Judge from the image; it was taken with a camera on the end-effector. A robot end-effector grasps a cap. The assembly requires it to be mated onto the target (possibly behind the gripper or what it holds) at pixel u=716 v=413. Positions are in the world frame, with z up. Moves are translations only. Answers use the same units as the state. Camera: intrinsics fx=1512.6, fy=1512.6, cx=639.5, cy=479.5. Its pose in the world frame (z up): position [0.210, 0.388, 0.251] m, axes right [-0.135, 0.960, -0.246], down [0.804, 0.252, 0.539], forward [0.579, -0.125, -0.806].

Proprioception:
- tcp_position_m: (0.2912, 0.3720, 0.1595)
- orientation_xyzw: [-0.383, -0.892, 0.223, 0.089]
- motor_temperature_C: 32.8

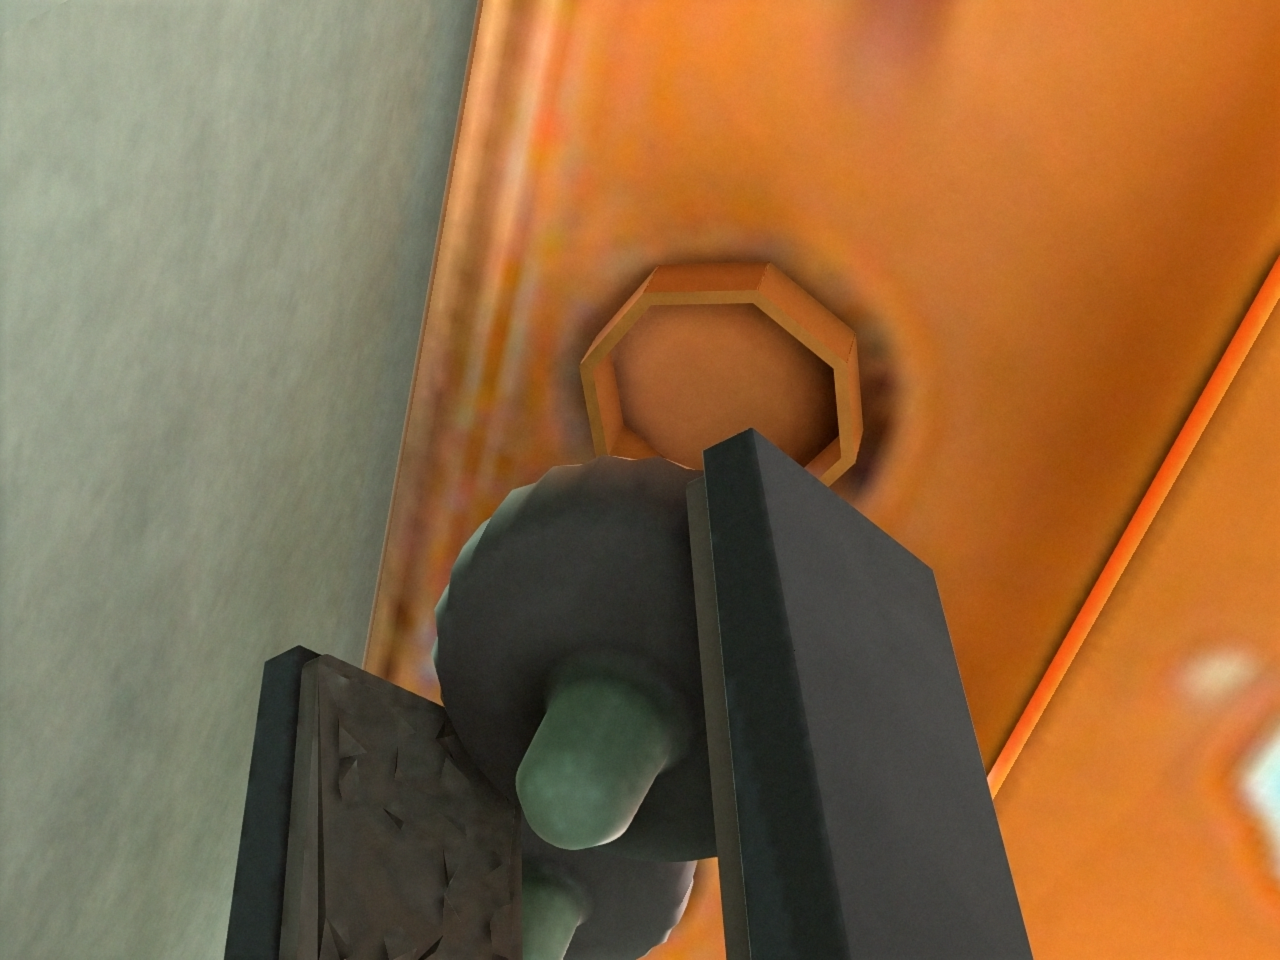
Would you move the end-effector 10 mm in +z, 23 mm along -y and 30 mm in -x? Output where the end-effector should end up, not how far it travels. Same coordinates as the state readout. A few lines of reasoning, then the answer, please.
Now at (0.2912, 0.3720, 0.1595)
Move by (-0.0300, -0.0230, 0.0100)
x: 0.2912 - 0.0300 = 0.2612
y: 0.3720 - 0.0230 = 0.3490
z: 0.1595 + 0.0100 = 0.1695
=> (0.2612, 0.3490, 0.1695)
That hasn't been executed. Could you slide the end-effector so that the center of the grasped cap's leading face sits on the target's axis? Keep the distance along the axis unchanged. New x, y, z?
(0.2902, 0.3695, 0.1595)
